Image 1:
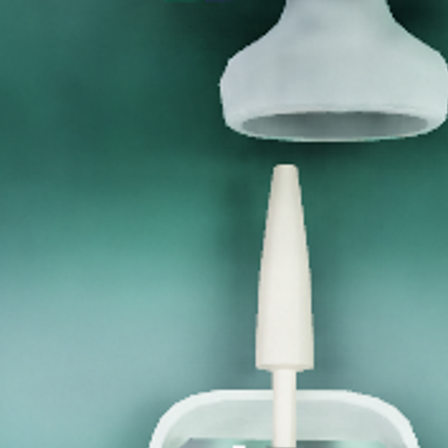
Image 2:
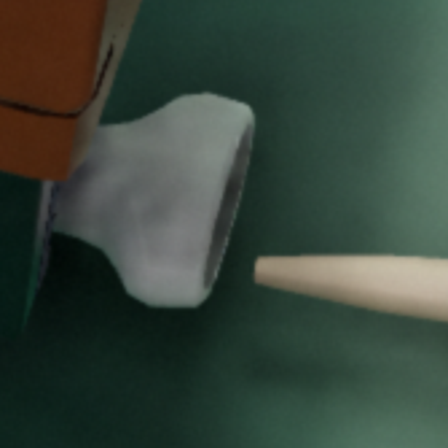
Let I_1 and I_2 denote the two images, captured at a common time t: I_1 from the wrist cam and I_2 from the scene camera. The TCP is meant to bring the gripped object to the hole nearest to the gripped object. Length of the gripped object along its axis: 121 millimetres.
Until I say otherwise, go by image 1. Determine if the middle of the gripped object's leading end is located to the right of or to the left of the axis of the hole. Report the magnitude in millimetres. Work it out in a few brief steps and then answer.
Leading end at [285, 168], hole at [334, 124]
Gap along the axis ≈ 4.4 mm
Pushed straight in, it lands at [285, 133]
Its miss has a component of 48.8 px to the left
Scale that way ≈ 8.35 px/mm
Offset = 48.8 / 8.35 = 5.8 mm
=> Left, 5.8 mm

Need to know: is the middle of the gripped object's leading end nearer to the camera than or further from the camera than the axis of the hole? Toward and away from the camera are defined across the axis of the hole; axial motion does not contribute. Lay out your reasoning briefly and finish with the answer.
Image 1: leading end at [285, 168], hole at [334, 124]
Image 2: leading end at [257, 270], hole at [227, 204]
Let g be the gap along the axis, d the offset away from image 1's camera, and s the offset to the right in image 1
s ≈ -5.8 mm
In image 1 it looks 4.9 mm out along the axis: 0.94 g + 0.33 d + 0.01 s = 4.9
In image 2 it looks 6.1 mm across the axis (down is positive): 0.63 d - 0.78 s = 6.1
Solving: g = 4.4 mm, d = 2.5 mm
=> Further

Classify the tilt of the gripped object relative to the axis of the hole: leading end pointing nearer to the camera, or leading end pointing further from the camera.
Further

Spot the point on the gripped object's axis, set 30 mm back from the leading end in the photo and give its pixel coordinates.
[284, 413]

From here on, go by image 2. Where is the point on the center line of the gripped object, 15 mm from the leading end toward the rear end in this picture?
[401, 285]

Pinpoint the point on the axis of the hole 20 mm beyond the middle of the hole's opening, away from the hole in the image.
[418, 235]

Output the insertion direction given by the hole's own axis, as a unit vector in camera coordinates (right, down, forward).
[-0.99, -0.16, -0.03]

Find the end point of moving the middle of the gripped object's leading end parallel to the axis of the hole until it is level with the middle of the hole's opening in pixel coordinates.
[214, 263]
